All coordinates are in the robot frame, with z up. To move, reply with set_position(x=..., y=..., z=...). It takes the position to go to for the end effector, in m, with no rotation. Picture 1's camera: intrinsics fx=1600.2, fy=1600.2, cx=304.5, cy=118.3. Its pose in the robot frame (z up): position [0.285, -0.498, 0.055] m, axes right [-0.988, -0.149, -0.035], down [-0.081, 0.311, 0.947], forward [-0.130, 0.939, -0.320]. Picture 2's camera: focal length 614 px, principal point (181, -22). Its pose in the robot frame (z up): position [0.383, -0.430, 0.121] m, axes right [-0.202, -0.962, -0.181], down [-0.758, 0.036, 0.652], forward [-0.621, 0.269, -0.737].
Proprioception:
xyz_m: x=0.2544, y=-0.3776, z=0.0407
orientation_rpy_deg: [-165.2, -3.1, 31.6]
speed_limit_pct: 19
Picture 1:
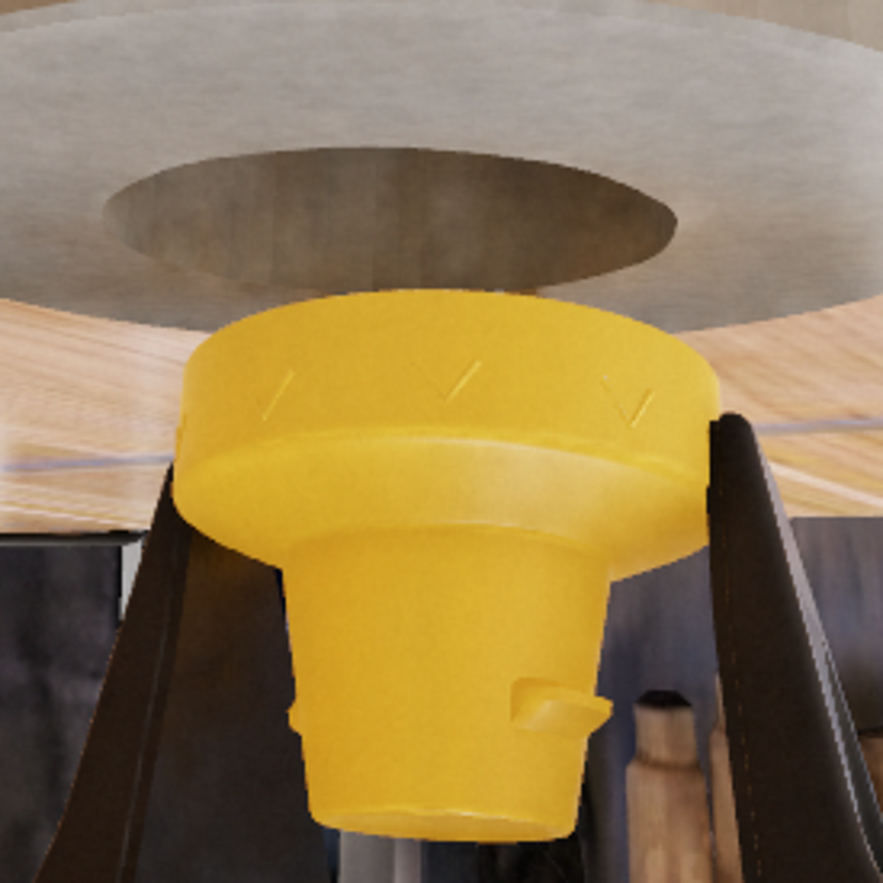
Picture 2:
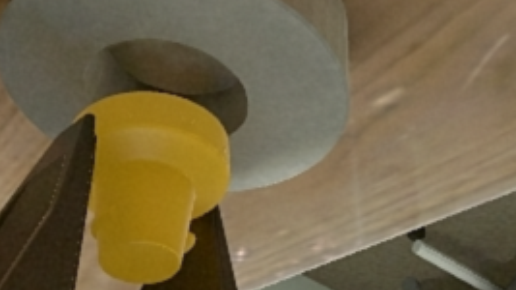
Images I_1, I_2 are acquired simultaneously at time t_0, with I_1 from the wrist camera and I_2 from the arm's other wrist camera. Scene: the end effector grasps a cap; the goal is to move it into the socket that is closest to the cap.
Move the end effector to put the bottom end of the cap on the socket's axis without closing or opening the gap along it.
set_position(x=0.2599, y=-0.3808, z=0.0407)
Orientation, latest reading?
[-165.2, -3.1, 31.6]
